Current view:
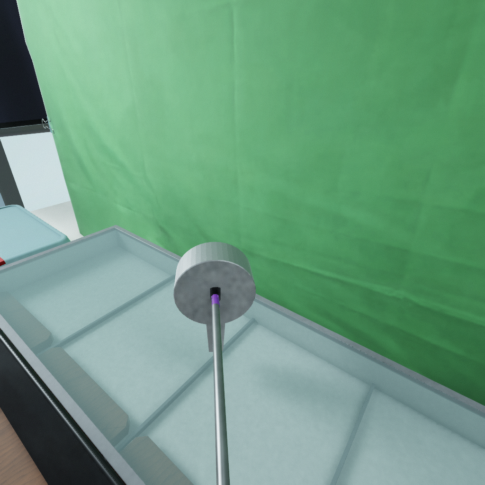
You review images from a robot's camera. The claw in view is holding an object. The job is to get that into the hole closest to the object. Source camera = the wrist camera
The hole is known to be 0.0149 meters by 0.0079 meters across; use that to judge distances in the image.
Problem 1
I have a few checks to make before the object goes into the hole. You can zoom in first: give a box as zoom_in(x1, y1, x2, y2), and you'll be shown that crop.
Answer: zoom_in(170, 260, 270, 360)
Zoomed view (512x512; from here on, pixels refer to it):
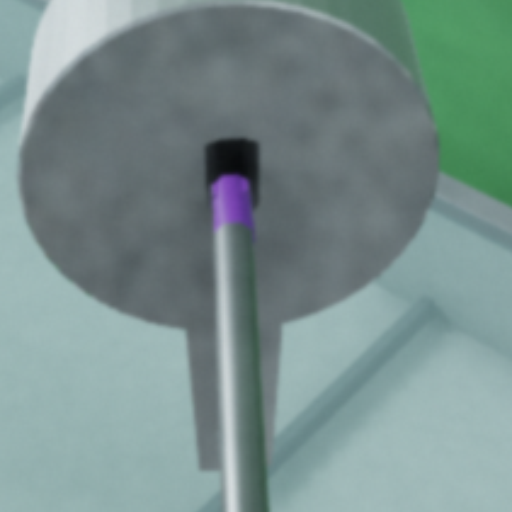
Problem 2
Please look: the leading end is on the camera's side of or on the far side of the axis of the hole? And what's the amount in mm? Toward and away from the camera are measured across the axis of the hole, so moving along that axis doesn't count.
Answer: Camera's side, 5.4 mm
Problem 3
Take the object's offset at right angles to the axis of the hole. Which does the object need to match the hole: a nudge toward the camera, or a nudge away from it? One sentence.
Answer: It needs a nudge away from the camera.
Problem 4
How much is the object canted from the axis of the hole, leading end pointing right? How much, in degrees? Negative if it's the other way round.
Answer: 1
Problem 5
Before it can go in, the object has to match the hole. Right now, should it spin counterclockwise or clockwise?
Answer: clockwise
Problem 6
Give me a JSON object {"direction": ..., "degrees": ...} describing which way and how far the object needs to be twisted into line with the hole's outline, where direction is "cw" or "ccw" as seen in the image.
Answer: {"direction": "cw", "degrees": 5}
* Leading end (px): (233, 204)
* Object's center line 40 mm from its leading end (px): (244, 431)
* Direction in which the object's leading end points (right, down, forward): [-0.11, -0.49, 0.86]
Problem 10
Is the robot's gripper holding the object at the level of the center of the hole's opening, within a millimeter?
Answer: No
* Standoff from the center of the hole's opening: 12.2 mm
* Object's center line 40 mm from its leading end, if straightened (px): (247, 429)
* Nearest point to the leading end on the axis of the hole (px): (235, 234)
